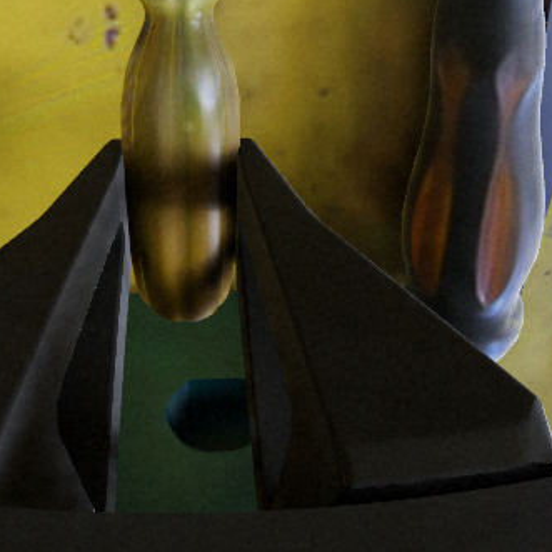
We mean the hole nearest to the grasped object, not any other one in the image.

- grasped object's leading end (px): x=185, y=306
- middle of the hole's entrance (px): x=217, y=411
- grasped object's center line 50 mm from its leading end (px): x=174, y=54
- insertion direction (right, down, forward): [0.01, 0.86, 0.50]
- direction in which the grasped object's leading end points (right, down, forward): [0.01, 0.90, 0.44]
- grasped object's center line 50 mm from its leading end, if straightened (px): x=172, y=60
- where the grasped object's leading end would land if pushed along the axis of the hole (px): x=191, y=402

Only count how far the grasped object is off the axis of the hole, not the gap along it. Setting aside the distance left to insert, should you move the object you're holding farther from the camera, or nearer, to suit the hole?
Nearer

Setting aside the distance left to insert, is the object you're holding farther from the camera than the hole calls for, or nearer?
Farther

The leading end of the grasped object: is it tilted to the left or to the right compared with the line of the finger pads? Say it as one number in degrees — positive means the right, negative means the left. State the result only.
1

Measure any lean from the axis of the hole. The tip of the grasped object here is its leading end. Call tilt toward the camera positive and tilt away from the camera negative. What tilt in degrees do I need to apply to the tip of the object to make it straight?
-4°
